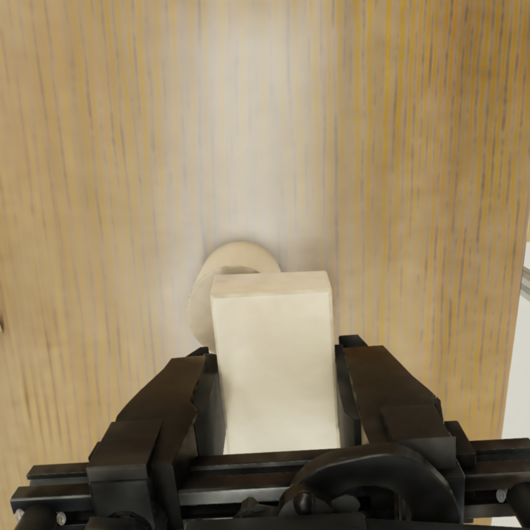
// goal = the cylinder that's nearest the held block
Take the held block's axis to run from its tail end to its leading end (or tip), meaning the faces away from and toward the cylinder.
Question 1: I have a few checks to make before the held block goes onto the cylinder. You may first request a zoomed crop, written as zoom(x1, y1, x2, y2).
zoom(90, 200, 420, 530)
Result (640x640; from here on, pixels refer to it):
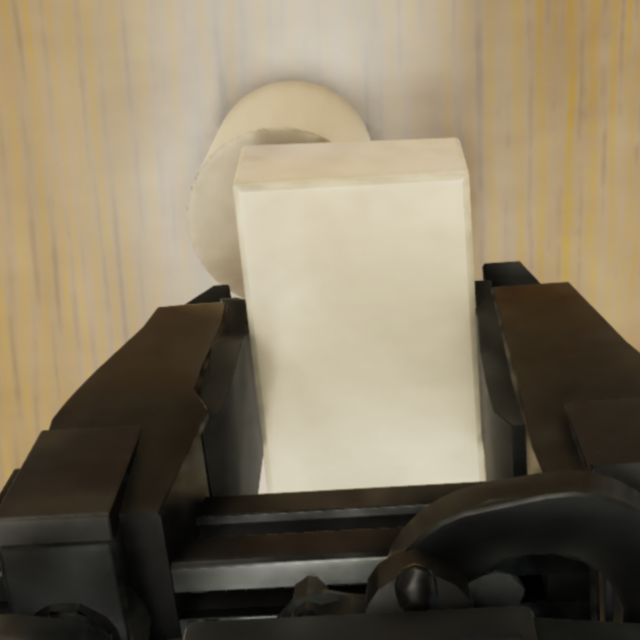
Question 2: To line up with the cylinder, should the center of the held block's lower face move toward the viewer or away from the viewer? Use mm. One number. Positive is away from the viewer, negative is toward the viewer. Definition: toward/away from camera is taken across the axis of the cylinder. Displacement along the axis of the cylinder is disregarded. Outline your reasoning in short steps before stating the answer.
Leading end at [366, 332], cylinder at [280, 219]
Gap along the axis ≈ 10.9 mm
Pushed straight on, it lands at [366, 299]
Its miss has a component of 73.5 px away from the viewer
Scale that way ≈ 5.89 px/mm
Offset = 73.5 / 5.89 = 12.5 mm
So: -12.5
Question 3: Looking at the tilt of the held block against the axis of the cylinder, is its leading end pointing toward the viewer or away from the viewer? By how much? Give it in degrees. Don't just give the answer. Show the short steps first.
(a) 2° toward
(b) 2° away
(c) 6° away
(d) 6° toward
If it were straight, the held block would be seen about 28° from end-on
It's seen about 30° from end-on
Its tail end leans 30 - 28 = 2° away from the viewer, so its leading end points toward the viewer
So: a
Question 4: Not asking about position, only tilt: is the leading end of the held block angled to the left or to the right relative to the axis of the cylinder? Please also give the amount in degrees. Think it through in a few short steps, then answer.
Leading end at [366, 332]
10 mm back along its center line: [366, 370]
If it were straight, that would be at [367, 367]
The difference has a component of 0.7 px to the left
At about 7.25 px/mm, that's 0.7 / 7.25 = 0.1 mm
Its tail end leans asin(0.1 / 10) = 1° that way, so its leading end points to the right
So: Right, 1°
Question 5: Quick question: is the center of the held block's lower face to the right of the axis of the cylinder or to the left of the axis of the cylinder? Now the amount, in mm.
Right, 14.3 mm
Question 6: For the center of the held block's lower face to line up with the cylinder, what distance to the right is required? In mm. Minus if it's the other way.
-14.3
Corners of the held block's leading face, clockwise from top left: [241, 146], [460, 131], [478, 499], [285, 508]
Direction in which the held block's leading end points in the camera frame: [0.03, -0.32, 0.95]
